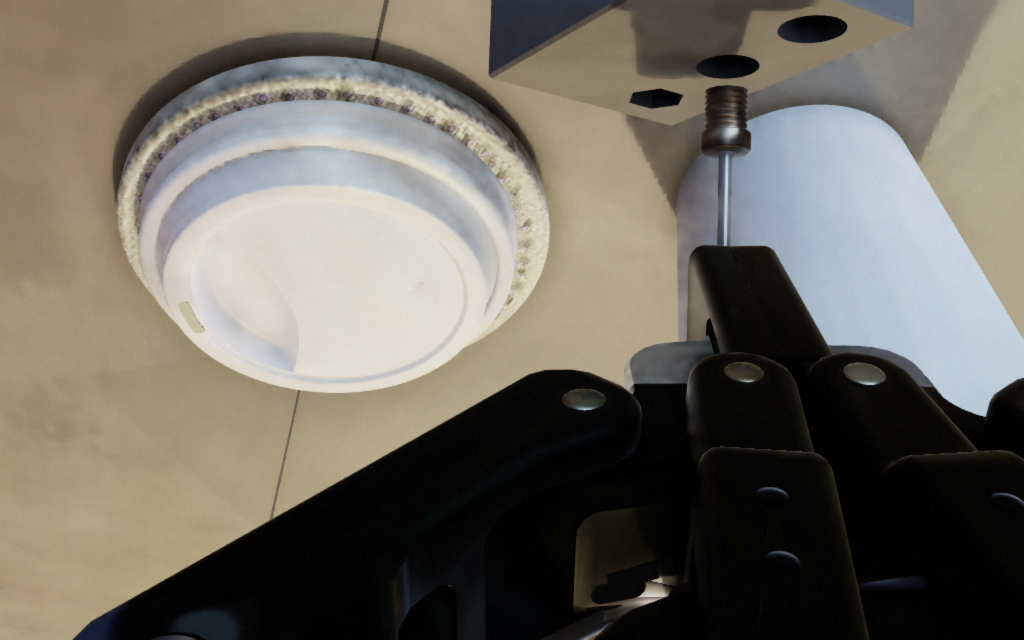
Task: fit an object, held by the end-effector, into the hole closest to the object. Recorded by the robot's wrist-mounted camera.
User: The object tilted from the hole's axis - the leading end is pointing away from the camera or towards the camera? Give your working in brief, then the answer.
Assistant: Leading end at (726, 91)
20 mm back along its center line: (724, 220)
If it were straight, that would be at (725, 219)
The difference has a component of 1.8 px away from the camera
At about 1.67 px/mm, that's 1.8 / 1.67 = 1.1 mm
Its tail end leans asin(1.1 / 20) = 3° that way, so its leading end points towards the camera
Final answer: towards
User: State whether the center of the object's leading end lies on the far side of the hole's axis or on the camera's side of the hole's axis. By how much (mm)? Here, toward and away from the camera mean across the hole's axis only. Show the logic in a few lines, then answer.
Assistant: Leading end at (726, 91), hole at (727, 67)
Gap along the axis ≈ 4.0 mm
Pushed straight in, it lands at (726, 67)
Its miss has a component of 0.2 px away from the camera
Scale that way ≈ 2.47 px/mm
Offset = 0.2 / 2.47 = 0.1 mm
Final answer: 0.1 mm to the far side
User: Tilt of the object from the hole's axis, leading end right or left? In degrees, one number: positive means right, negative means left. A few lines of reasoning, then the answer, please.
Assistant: Leading end at (726, 91)
20 mm back along its center line: (724, 220)
If it were straight, that would be at (725, 219)
The difference has a component of 1.5 px left
At about 6.76 px/mm, that's 1.5 / 6.76 = 0.2 mm
Its tail end leans asin(0.2 / 20) = 1° that way, so its leading end points right
Final answer: 1
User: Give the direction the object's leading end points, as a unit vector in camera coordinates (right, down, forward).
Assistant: [0.04, -0.99, 0.11]
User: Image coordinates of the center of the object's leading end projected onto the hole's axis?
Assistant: (727, 91)
